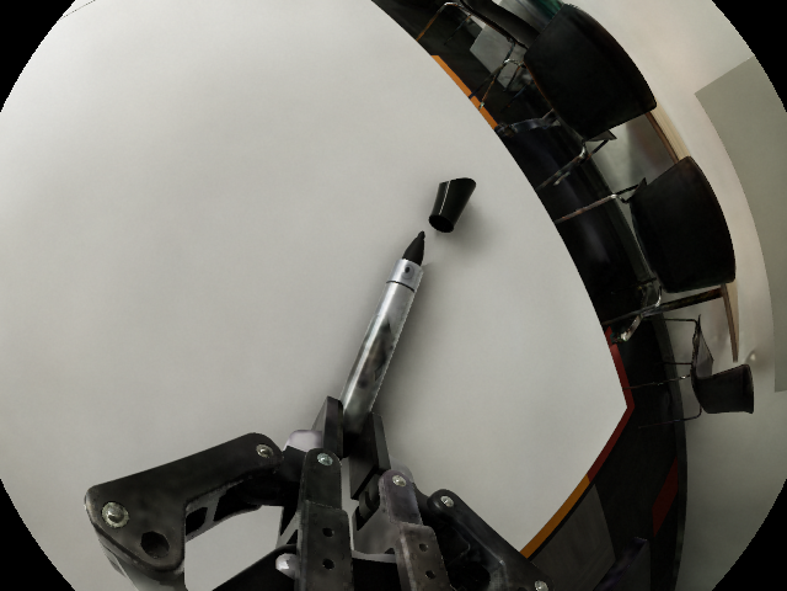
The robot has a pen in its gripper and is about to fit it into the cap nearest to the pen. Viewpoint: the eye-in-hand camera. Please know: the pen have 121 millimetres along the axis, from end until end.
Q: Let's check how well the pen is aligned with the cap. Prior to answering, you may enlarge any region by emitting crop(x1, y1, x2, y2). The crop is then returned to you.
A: crop(370, 160, 500, 290)
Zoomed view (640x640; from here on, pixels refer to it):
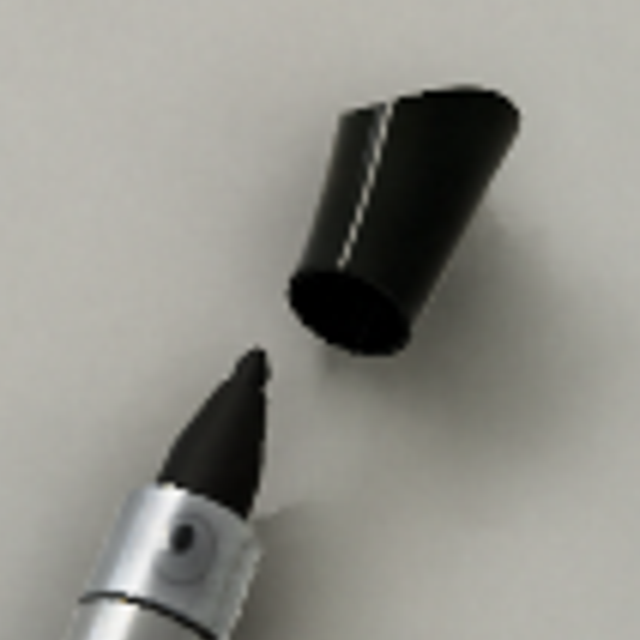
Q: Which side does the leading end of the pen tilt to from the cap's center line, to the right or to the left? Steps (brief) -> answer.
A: Leading end at [261, 348]
30 mm back along its center line: [170, 578]
If it were straight, that would be at [147, 567]
The difference has a component of 25.8 px to the right
At about 9.76 px/mm, that's 25.8 / 9.76 = 2.6 mm
Its rear end leans asin(2.6 / 30) = 5° that way, so its leading end points to the left
=> left
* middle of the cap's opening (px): [349, 311]
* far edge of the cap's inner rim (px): [333, 340]
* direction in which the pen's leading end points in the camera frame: [0.35, -0.88, 0.33]
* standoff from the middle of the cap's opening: 11.2 mm
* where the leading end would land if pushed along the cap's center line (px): [298, 276]
